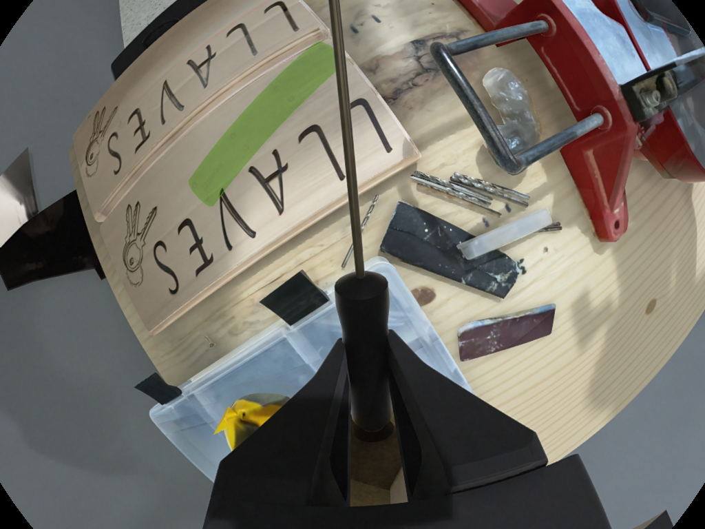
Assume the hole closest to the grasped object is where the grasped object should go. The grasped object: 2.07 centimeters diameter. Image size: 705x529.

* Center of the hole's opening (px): (373, 428)
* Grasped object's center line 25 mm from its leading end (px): (370, 395)
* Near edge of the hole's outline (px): (374, 442)
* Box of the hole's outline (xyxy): [352, 416, 393, 442]
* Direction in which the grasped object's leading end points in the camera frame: [0.09, 0.88, 0.47]
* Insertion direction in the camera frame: [0.09, 0.98, 0.15]
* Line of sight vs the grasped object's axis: 30°
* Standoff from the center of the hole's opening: 4.2 mm
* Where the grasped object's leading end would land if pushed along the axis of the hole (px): (373, 426)
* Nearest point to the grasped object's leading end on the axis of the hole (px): (372, 423)
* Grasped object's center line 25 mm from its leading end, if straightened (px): (369, 383)
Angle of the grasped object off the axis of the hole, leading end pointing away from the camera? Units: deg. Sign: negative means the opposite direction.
+19
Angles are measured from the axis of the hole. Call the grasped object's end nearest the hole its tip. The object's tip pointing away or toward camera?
away
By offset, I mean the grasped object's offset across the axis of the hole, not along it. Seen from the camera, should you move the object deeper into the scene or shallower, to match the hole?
Shallower
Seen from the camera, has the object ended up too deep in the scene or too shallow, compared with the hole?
Too deep
